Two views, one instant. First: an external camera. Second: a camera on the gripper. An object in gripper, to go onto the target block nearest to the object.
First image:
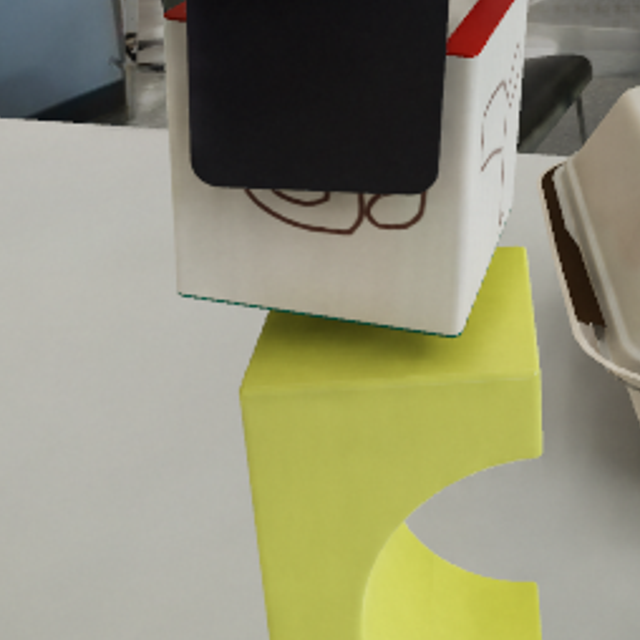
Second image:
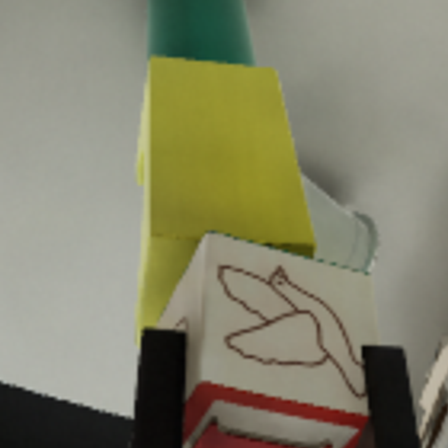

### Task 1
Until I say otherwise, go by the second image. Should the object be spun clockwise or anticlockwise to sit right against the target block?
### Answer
anticlockwise
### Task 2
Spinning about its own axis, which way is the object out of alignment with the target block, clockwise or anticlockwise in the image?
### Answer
It's out clockwise.
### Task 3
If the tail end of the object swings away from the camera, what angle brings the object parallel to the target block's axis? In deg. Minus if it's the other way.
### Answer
-4
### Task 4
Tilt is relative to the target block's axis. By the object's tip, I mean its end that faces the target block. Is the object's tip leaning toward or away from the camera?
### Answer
It's leaning toward the camera.
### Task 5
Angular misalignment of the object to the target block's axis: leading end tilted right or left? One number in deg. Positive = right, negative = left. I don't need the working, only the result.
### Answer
6
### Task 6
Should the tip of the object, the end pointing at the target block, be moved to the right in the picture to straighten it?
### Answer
No
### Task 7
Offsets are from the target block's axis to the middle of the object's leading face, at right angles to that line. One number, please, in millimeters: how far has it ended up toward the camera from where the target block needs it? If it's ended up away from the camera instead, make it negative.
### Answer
+3 mm
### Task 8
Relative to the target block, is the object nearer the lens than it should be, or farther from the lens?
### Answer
Nearer
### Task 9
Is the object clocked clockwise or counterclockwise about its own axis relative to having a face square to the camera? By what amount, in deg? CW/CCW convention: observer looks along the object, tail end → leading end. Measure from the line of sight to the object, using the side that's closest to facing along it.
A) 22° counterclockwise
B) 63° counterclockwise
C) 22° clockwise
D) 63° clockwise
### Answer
C
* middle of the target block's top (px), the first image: (399, 306)
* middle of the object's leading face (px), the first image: (360, 245)
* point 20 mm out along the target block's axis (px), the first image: (388, 133)
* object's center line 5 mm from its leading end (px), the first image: (361, 206)
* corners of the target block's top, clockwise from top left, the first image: (286, 255), (527, 243), (541, 369), (234, 387)
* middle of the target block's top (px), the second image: (223, 301)
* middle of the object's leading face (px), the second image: (259, 305)
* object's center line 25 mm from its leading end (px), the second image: (260, 426)
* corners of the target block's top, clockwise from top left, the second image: (149, 235), (319, 245), (287, 356), (134, 350)
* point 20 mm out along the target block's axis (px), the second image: (233, 386)
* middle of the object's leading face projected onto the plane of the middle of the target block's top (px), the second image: (255, 285)
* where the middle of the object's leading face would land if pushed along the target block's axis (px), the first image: (363, 286)
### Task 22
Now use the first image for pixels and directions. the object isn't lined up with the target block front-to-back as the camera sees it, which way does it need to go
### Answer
forward, toward the camera
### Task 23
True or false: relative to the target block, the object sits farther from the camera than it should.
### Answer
True
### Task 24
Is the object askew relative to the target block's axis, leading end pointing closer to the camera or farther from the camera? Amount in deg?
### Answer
farther, 6°
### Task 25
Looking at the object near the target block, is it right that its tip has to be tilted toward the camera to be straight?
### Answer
Yes
